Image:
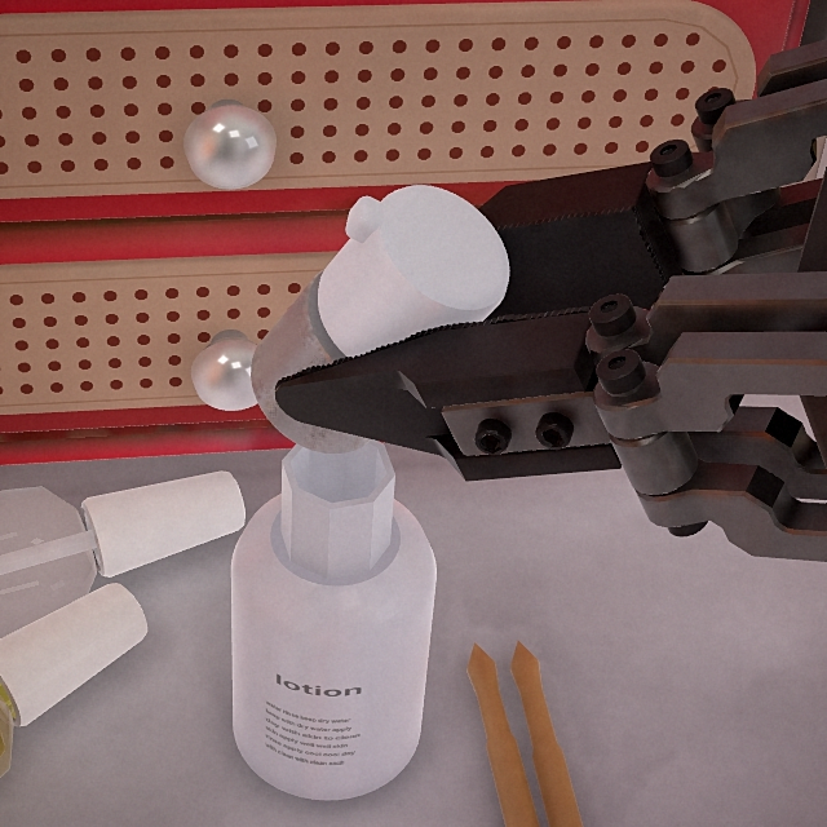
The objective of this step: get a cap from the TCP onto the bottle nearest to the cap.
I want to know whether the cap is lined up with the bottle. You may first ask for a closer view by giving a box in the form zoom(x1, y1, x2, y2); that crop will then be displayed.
zoom(150, 20, 660, 530)
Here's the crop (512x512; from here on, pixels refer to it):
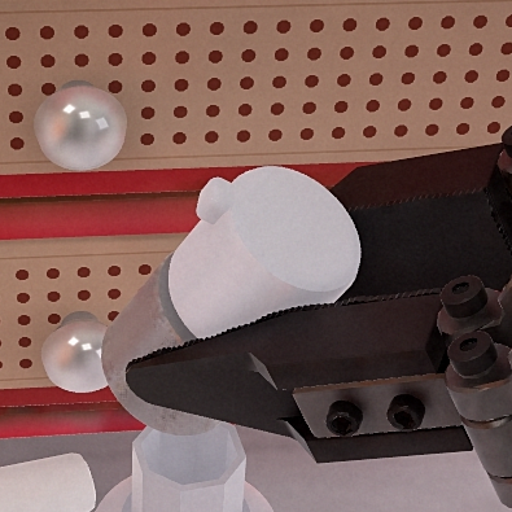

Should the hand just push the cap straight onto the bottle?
Not yet. Tilt the cap's top 26 degrees left and 11 degrees away from the camera, pivoting on its leading end. Shift the cap 4.6 mm right and 2.0 mm away from the camera. Then slide it straight on.

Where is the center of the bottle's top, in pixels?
(189, 449)

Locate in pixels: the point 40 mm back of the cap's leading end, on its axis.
(282, 243)

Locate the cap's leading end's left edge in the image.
(98, 352)

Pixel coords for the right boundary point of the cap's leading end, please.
(230, 394)

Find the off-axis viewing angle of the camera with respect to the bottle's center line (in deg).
44 degrees

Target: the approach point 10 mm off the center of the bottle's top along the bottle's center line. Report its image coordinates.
(191, 409)

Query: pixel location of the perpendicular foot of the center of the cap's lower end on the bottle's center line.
(193, 366)

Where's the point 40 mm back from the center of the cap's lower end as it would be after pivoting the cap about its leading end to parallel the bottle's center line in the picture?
(171, 187)

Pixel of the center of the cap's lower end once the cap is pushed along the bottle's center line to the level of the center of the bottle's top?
(162, 456)
